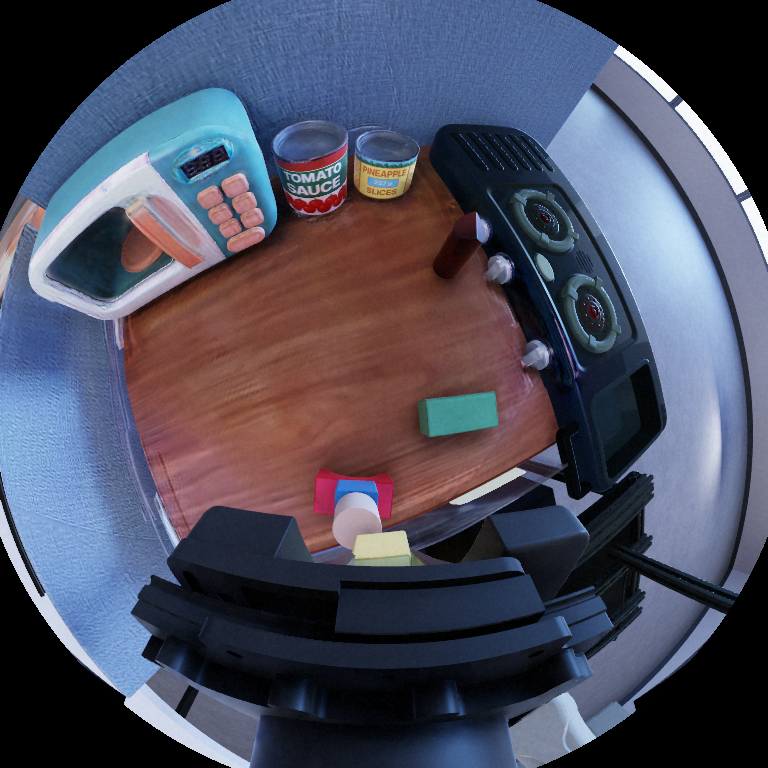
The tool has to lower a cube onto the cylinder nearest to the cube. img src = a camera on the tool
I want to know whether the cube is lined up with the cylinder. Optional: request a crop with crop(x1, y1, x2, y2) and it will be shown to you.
crop(300, 460, 460, 620)
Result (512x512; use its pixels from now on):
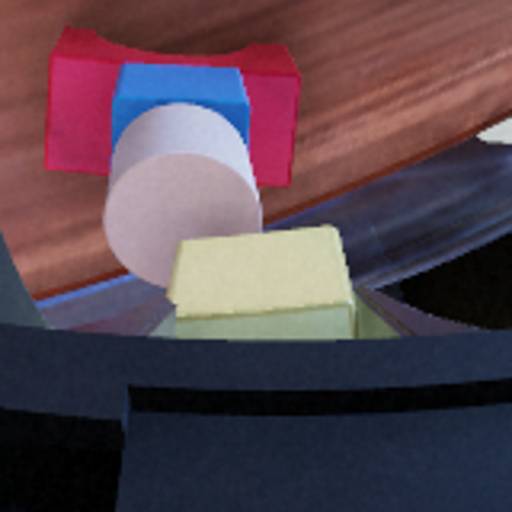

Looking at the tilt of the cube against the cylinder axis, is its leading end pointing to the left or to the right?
right

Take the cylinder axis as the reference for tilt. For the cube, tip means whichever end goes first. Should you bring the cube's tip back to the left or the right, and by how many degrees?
The left, 6°
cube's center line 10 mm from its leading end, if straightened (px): (272, 331)
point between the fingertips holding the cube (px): (263, 306)

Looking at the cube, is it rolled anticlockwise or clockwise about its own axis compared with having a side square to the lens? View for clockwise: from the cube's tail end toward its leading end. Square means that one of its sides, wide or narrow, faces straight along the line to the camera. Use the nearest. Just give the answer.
anticlockwise
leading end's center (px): (266, 304)
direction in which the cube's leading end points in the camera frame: [0.00, 0.07, 1.00]
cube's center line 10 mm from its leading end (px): (266, 332)
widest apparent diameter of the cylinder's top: 160 px
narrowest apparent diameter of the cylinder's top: 138 px
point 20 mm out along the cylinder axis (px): (185, 273)
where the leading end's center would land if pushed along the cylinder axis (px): (262, 289)
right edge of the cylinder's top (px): (263, 214)

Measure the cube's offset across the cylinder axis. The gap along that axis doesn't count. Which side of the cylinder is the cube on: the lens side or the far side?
the far side

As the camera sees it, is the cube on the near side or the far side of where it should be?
the far side
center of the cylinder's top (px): (183, 223)
